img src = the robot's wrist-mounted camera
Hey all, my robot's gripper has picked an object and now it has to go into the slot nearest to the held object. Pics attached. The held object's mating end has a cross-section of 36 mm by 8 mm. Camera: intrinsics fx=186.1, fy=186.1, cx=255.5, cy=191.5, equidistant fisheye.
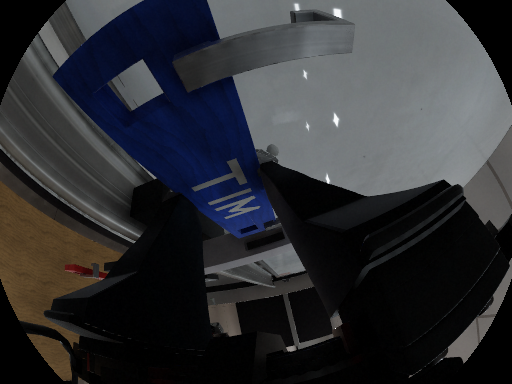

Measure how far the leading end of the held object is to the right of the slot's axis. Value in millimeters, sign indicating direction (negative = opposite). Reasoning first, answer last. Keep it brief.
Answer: Leading end at [256, 228], slot at [263, 239]
Gap along the axis ≈ 19.3 mm
Pushed straight in, it lands at [260, 234]
Its miss has a component of 3.0 px to the left
Scale that way ≈ 1.03 px/mm
Offset = 3.0 / 1.03 = 2.9 mm
Answer: -2.9

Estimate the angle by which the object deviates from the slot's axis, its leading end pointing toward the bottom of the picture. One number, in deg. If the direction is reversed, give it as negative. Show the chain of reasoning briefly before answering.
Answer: Leading end at [256, 228]
50 mm back along its center line: [242, 209]
If it were straight, that would be at [240, 204]
The difference has a component of 5.4 px toward the bottom of the picture
At about 1.45 px/mm, that's 5.4 / 1.45 = 3.7 mm
Its back end leans asin(3.7 / 50) = 4° that way, so its leading end points toward the top of the picture
Answer: -4

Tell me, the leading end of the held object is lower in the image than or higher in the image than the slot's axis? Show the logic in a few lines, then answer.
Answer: Leading end at [256, 228], slot at [263, 239]
Gap along the axis ≈ 19.3 mm
Pushed straight in, it lands at [260, 234]
Its miss has a component of 5.4 px toward the top of the picture
Scale that way ≈ 1.0 px/mm
Offset = 5.4 / 1.0 = 5.4 mm
Answer: higher

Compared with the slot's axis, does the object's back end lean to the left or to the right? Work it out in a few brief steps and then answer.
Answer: Leading end at [256, 228]
50 mm back along its center line: [242, 209]
If it were straight, that would be at [240, 204]
The difference has a component of 2.3 px to the right
At about 1.53 px/mm, that's 2.3 / 1.53 = 1.5 mm
Its back end leans asin(1.5 / 50) = 2° that way, so its leading end points to the left
Answer: right
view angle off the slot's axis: 17°
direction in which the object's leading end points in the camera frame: [0.18, 0.41, 0.90]
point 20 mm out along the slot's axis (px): [259, 233]
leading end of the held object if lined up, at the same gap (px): [260, 234]
